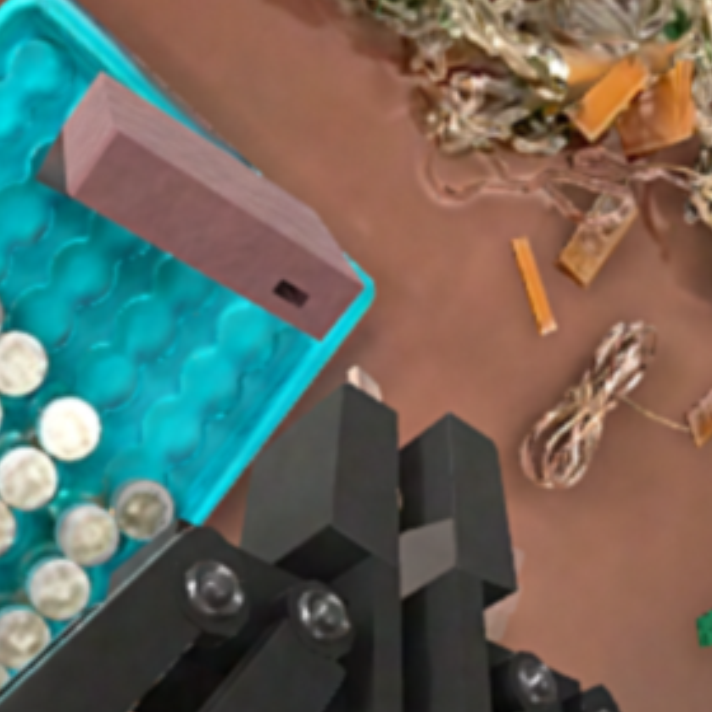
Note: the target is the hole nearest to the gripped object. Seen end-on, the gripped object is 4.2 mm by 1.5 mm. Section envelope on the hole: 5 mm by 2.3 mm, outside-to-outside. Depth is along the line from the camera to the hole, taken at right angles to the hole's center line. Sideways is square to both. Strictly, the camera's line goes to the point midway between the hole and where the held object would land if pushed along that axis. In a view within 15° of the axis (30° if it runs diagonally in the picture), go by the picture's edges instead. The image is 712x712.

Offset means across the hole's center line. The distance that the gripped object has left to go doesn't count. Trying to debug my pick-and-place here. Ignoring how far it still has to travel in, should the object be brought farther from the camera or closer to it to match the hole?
Closer
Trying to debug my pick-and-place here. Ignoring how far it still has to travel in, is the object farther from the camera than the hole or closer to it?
Farther
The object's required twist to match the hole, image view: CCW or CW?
CCW
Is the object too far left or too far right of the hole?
right
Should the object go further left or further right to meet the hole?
left
